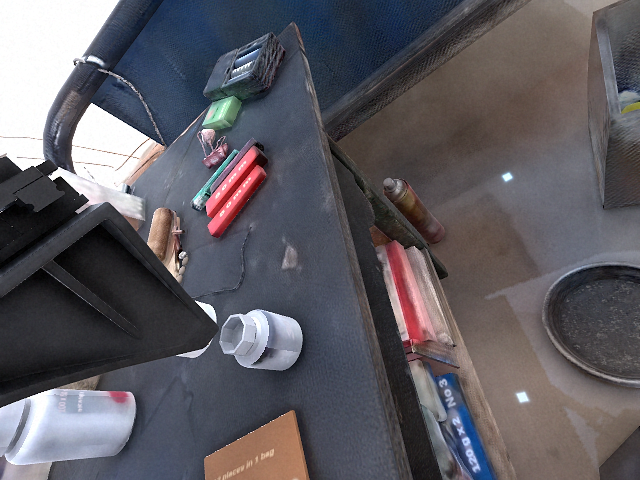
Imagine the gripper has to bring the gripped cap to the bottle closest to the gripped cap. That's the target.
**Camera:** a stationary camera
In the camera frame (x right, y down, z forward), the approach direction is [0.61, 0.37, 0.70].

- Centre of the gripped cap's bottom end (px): (202, 330)
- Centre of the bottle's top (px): (232, 333)
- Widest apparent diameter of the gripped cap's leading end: 55 px
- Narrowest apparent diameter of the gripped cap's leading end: 27 px
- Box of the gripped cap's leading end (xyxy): [186, 305, 218, 357]
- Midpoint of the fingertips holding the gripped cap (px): (198, 332)
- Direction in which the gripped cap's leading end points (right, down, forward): [0.61, 0.38, 0.69]
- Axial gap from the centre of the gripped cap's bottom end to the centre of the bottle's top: 13.3 mm
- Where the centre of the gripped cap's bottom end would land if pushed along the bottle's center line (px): (223, 334)

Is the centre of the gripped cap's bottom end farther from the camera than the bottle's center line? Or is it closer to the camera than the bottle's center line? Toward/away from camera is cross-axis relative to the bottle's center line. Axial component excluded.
Farther

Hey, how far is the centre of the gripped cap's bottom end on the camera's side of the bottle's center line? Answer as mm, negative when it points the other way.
-7.7

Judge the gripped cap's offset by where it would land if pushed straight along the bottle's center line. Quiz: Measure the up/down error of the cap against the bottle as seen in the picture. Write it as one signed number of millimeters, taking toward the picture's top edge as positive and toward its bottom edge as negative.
-1.7 mm

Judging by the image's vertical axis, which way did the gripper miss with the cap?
Down
